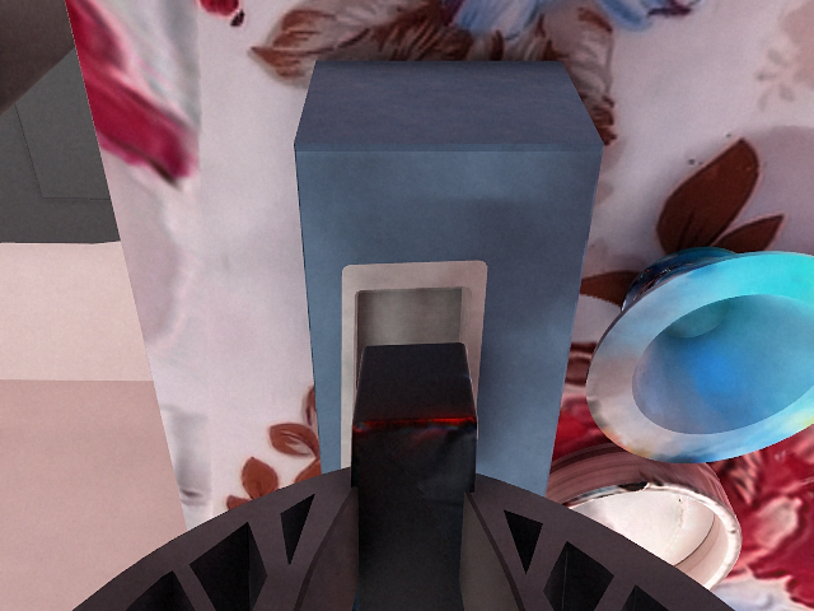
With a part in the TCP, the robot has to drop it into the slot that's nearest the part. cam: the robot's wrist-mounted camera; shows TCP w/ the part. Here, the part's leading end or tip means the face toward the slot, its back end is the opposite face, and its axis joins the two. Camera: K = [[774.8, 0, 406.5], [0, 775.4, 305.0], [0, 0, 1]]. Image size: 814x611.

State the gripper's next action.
Swing the part's back end 15 degrees away from the camera, pivoting on its leading end. Shift the part 6 mm towards the camera. Then slide it straight in.
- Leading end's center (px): (408, 455)
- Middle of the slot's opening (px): (406, 392)
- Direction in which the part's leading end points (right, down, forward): [0.00, -0.35, 0.93]
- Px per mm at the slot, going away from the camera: 4.2
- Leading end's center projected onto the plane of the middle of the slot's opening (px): (407, 417)
